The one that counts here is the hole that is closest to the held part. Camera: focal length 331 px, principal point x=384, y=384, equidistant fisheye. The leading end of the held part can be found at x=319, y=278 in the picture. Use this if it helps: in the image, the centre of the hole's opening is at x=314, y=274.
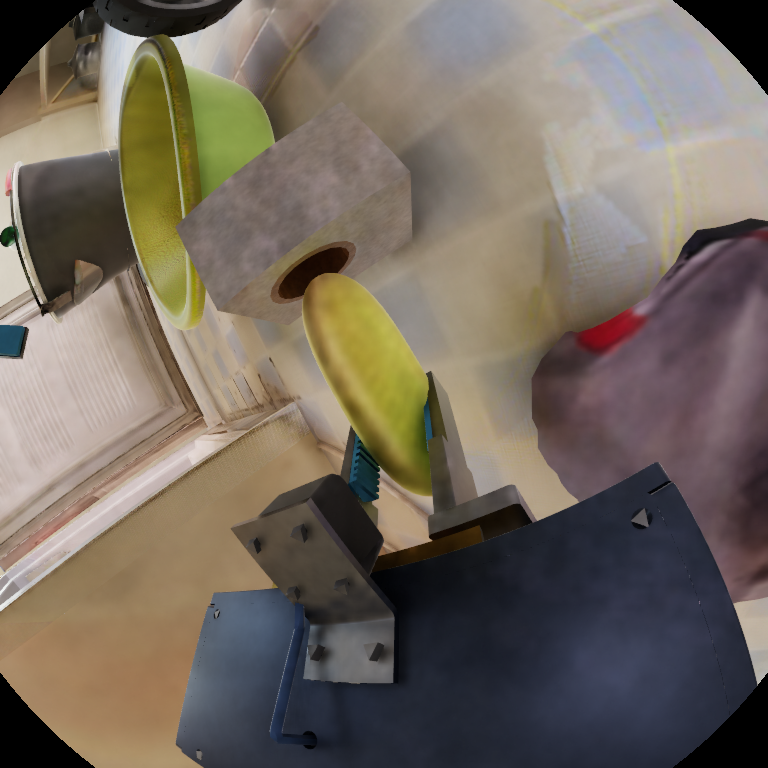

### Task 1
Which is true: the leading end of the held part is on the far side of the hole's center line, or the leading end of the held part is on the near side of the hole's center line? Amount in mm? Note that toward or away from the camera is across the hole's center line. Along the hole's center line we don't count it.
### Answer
far side, 0.6 mm
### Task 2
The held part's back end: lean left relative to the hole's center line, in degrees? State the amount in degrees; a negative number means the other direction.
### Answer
4
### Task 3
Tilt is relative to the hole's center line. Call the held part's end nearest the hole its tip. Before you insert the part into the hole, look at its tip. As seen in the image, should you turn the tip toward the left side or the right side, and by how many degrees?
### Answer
The left side, 4 degrees
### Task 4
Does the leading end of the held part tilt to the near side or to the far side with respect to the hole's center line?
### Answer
far side
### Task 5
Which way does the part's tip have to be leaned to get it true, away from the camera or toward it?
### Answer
Toward
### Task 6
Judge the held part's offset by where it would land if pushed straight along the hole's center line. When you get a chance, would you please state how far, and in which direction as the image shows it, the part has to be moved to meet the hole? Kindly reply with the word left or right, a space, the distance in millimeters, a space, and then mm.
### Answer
left 1.0 mm
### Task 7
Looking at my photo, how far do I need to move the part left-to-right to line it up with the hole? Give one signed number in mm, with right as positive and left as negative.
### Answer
-1.0 mm
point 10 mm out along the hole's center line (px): x=324, y=288
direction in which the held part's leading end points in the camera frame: [-0.49, -0.87, 0.06]
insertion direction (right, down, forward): [-0.56, -0.83, -0.03]
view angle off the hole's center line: 69°
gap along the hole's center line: 3.5 mm
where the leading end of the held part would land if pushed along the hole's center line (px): x=316, y=273
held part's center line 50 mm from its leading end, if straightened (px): x=372, y=356
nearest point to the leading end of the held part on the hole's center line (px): x=317, y=279
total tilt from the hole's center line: 6°
